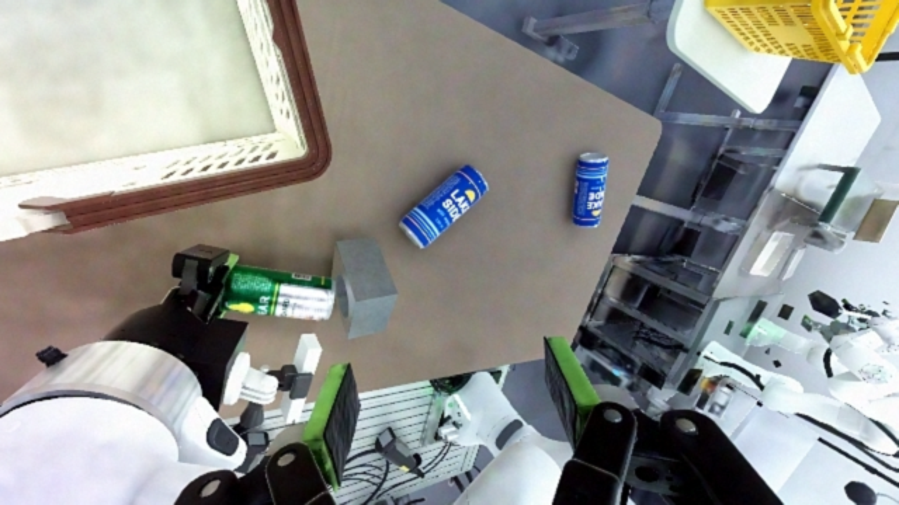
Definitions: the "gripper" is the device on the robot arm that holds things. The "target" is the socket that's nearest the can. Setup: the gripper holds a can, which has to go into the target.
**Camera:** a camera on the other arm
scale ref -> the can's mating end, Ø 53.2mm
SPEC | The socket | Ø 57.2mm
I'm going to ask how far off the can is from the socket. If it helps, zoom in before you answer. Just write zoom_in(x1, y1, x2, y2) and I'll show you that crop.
zoom_in(190, 250, 360, 420)
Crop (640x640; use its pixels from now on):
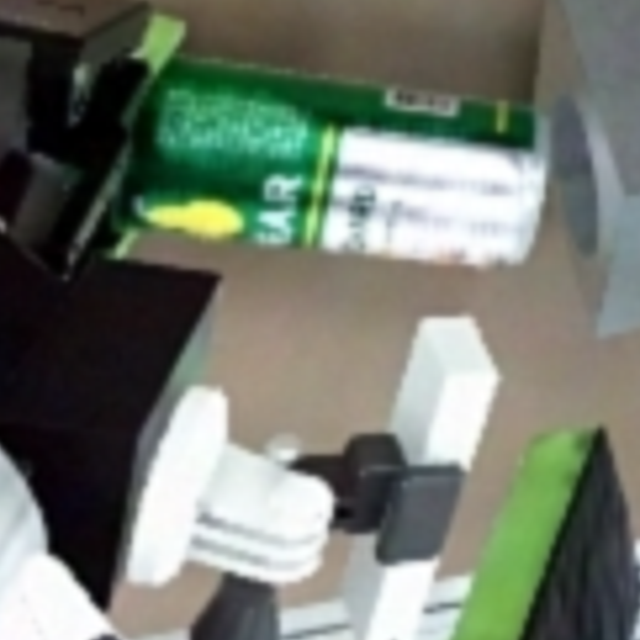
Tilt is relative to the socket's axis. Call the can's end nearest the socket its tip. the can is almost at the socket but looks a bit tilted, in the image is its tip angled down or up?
its tip is angled down.
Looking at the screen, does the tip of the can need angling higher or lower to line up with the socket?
Higher
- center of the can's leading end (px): (535, 188)
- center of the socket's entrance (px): (575, 175)
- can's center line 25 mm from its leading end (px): (455, 178)
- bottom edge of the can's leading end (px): (522, 261)
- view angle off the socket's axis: 78°
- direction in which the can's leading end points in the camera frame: [0.89, 0.18, 0.41]
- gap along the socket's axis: 1.29 cm
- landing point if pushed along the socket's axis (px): (574, 181)
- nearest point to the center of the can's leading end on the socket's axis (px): (535, 182)
